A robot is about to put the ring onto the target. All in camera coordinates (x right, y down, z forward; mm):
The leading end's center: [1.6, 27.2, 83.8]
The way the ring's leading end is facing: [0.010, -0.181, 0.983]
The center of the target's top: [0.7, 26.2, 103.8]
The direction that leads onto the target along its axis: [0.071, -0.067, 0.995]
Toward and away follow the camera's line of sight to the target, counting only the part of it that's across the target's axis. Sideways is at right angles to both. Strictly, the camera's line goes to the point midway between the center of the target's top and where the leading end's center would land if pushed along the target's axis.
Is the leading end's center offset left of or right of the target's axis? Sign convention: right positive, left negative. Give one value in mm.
2

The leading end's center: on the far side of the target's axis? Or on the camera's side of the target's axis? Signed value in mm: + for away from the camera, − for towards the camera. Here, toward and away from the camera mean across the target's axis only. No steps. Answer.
-1

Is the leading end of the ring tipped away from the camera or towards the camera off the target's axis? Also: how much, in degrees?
towards, 6°
